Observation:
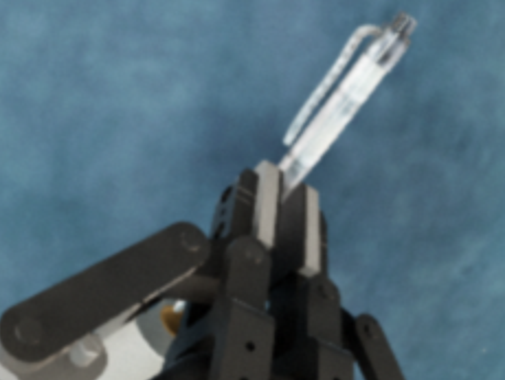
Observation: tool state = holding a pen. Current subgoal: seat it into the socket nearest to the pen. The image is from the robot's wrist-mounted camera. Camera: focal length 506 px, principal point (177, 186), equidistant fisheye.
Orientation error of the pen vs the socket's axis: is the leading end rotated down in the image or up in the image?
Down

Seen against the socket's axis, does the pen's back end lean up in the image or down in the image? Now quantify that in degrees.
8° up

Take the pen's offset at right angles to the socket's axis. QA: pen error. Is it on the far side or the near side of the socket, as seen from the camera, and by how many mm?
Near side, 3.8 mm

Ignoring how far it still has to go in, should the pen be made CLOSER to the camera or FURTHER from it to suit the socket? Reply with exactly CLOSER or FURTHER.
FURTHER

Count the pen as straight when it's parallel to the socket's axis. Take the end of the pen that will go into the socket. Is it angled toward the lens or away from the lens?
Away from the lens

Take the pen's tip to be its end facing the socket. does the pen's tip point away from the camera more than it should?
yes

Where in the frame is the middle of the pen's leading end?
(176, 309)

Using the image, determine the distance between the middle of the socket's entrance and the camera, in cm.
21.9 cm

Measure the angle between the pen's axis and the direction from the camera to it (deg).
50

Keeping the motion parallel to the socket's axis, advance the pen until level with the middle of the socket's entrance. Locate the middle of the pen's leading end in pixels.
(166, 318)

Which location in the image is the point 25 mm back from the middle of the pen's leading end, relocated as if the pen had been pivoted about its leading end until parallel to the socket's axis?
(215, 277)
